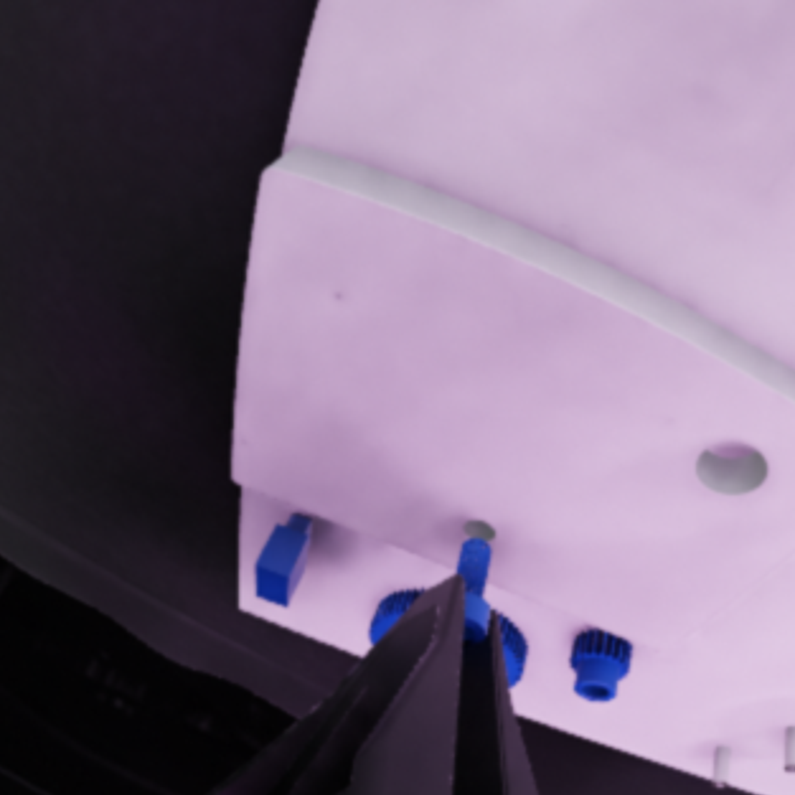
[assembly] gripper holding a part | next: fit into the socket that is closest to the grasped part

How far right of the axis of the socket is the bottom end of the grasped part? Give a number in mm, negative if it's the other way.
0.9
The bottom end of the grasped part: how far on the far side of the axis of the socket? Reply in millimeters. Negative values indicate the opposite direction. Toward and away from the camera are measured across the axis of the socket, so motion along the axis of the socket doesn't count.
-3.0
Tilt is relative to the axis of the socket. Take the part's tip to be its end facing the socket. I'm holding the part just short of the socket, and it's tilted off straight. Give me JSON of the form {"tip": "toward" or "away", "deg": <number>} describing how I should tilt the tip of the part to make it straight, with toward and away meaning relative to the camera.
{"tip": "toward", "deg": 6}
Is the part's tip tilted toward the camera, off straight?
No.
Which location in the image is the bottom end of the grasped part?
(476, 548)
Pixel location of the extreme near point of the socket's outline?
(482, 521)
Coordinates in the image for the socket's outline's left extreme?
(463, 526)
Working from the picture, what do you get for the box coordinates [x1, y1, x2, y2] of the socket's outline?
[463, 520, 494, 541]
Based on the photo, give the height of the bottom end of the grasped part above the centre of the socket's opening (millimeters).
8.1
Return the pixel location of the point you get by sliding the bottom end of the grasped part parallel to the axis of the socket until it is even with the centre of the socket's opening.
(484, 526)
